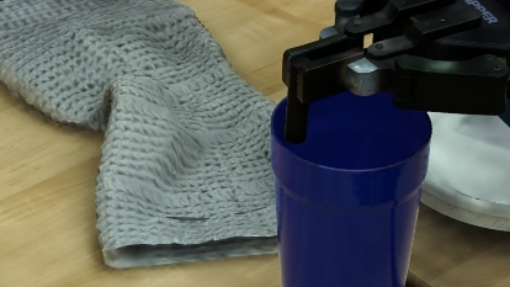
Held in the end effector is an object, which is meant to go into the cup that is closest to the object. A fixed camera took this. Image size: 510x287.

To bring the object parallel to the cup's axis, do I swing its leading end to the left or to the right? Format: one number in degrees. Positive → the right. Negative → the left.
1.8
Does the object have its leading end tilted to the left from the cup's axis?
Yes
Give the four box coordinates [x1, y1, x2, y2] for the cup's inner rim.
[273, 81, 429, 169]
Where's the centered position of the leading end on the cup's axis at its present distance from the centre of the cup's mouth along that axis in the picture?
[351, 123]
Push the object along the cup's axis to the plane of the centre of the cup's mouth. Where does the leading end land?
[295, 138]
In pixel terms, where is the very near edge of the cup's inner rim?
[349, 169]
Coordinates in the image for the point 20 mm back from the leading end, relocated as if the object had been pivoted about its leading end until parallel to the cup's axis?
[296, 106]
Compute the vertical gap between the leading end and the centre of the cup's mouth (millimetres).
0.7
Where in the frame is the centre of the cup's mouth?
[351, 124]
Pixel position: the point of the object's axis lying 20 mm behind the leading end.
[297, 106]
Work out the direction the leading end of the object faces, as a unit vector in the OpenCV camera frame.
[-0.02, 0.79, 0.61]
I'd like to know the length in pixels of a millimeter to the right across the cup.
1.9
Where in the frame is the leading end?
[295, 137]
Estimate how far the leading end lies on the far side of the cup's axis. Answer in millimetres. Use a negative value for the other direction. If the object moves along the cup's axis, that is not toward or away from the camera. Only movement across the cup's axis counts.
-15.9
